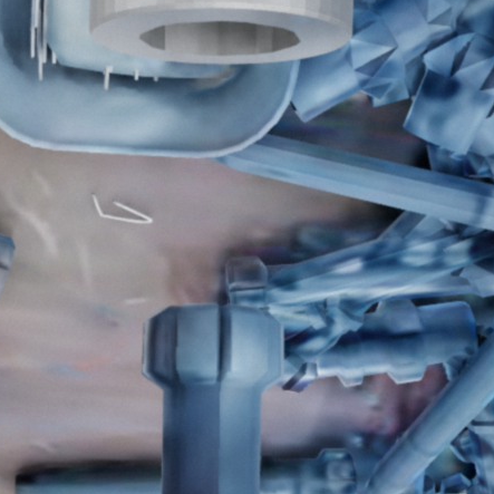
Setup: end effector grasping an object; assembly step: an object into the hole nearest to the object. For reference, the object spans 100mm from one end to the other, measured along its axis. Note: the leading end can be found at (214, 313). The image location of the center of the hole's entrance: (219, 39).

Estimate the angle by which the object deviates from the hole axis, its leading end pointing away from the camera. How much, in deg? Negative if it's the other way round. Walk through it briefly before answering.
If it were straight, the object would be seen about 95° from end-on
It's seen about 80° from end-on
Its rear end leans 95 - 80 = 15° towards the camera, so its leading end points away from the camera
Answer: 15

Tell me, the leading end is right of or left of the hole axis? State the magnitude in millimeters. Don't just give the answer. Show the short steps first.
Leading end at (214, 313), hole at (219, 39)
Gap along the axis ≈ 35.2 mm
Pushed straight in, it lands at (219, 39)
Its miss has a component of 0.3 px left
Scale that way ≈ 7.79 px/mm
Offset = 0.3 / 7.79 = 0.0 mm
Answer: 0.0 mm
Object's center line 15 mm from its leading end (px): (211, 432)
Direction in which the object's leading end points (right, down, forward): [0.03, -0.97, 0.25]
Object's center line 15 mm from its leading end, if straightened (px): (211, 429)
